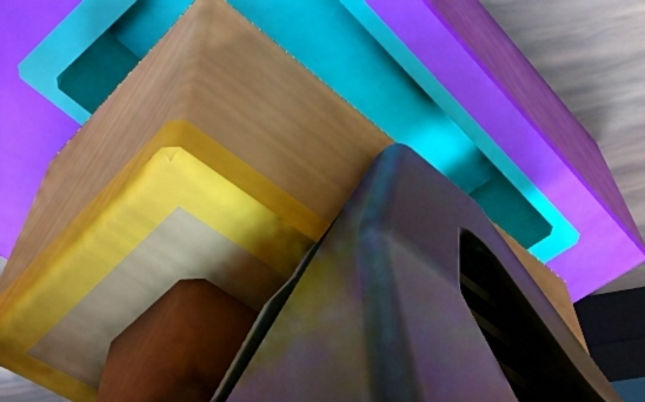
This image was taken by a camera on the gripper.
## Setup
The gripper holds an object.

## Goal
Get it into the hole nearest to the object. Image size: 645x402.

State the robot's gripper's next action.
Turn the object 5° clockwise, as seen from its tail end. Then guide it straight in.
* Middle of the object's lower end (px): x=327, y=226
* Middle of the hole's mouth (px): x=325, y=163
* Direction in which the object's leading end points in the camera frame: [-0.05, -0.63, 0.78]
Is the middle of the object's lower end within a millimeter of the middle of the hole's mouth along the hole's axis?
No
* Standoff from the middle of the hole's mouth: 14 mm
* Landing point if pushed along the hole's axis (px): x=325, y=163
